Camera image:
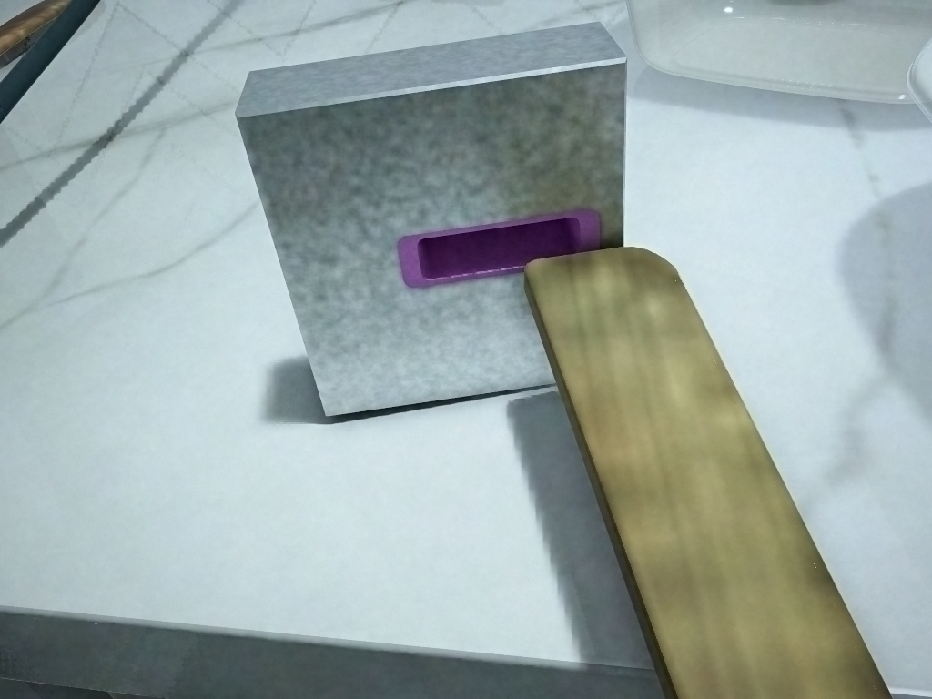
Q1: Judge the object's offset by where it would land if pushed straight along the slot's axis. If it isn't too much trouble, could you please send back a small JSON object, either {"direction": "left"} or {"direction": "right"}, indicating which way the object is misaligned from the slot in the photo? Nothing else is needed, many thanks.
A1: {"direction": "right"}
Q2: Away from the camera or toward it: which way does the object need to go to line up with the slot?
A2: toward
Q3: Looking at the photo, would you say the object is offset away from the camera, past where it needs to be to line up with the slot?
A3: Yes
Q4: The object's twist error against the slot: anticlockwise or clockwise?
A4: The twist error is clockwise.
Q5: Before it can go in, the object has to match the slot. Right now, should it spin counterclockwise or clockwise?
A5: counterclockwise
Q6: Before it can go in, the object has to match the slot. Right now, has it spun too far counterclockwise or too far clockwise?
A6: clockwise
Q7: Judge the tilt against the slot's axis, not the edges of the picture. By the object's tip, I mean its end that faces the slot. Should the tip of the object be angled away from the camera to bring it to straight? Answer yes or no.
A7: yes
